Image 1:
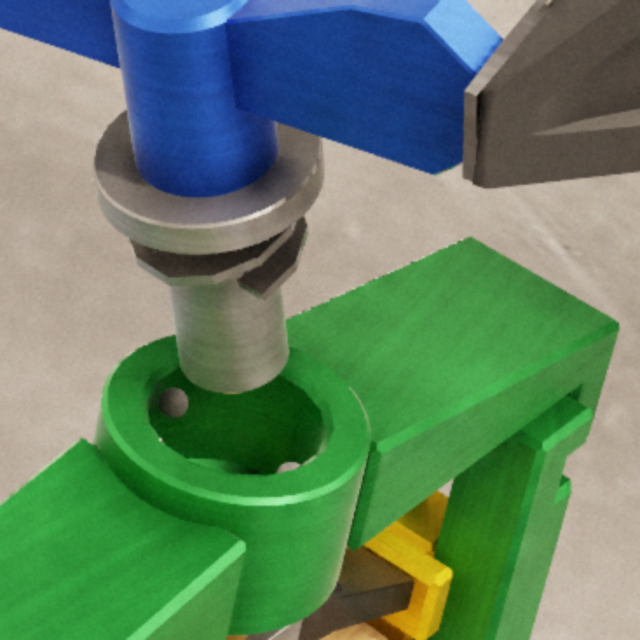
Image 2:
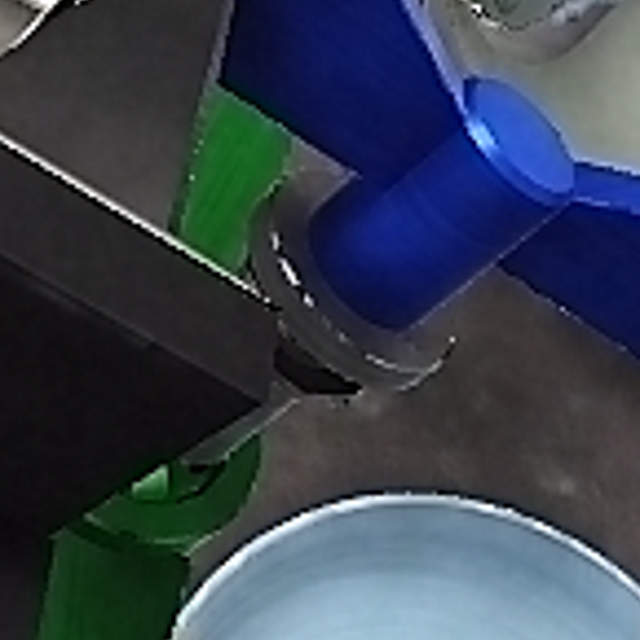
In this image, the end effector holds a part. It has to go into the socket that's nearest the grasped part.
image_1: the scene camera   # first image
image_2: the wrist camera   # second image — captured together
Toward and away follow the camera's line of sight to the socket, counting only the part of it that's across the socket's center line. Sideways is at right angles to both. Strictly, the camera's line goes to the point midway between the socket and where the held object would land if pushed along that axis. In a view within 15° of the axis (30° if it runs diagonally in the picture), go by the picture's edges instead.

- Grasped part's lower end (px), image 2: (177, 423)

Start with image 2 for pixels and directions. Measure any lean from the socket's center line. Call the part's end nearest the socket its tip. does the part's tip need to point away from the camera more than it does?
yes

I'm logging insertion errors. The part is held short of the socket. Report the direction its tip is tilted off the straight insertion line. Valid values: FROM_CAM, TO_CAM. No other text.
TO_CAM
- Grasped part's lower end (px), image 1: (235, 365)
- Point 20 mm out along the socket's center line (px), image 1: (267, 266)
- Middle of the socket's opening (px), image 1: (237, 412)
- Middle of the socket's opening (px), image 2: (144, 413)
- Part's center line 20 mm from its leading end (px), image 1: (216, 226)
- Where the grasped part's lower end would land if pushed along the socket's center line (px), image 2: (160, 437)
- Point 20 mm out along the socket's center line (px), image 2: (229, 336)
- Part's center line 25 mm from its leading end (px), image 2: (329, 297)
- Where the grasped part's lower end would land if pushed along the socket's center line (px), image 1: (229, 394)

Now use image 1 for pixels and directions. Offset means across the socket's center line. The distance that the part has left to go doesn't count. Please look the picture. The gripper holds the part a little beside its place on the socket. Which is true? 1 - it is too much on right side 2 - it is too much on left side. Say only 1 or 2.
2

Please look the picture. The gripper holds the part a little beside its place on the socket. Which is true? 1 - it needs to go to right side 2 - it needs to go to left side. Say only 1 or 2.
1
